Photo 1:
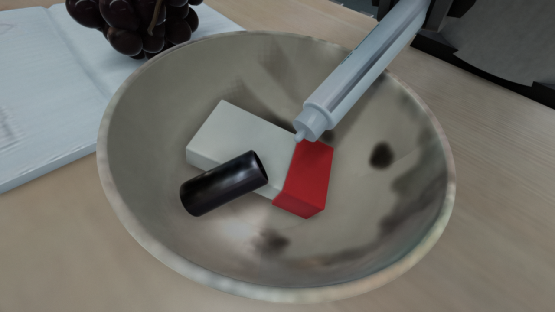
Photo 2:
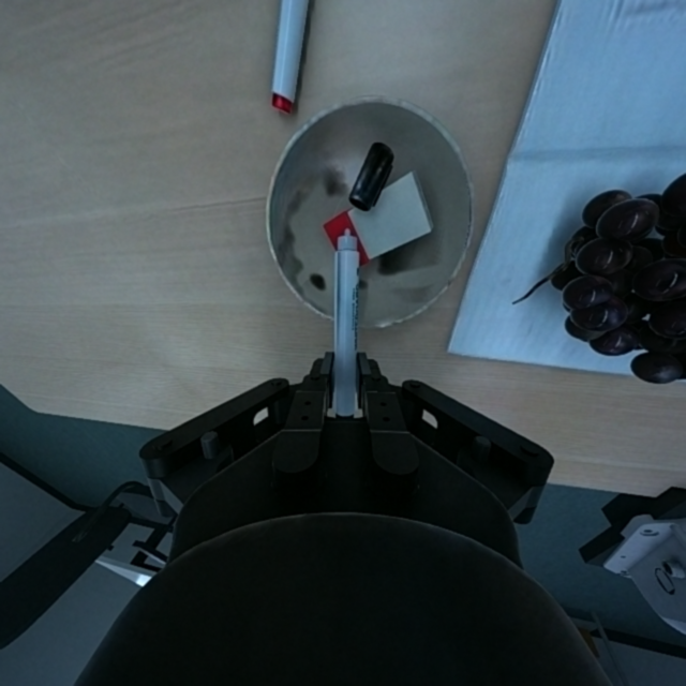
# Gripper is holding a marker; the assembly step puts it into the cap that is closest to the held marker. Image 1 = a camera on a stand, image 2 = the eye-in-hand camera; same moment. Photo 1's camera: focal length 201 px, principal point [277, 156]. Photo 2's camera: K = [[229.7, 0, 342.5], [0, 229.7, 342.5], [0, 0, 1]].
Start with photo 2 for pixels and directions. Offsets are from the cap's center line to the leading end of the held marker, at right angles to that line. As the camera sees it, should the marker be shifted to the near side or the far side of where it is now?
the far side
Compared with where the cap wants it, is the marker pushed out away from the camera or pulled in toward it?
Pulled in
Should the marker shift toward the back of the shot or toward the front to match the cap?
Toward the back
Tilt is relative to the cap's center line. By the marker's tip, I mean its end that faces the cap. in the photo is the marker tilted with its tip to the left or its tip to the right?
left
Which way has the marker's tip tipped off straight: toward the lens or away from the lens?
Away from the lens, by 3.3°.
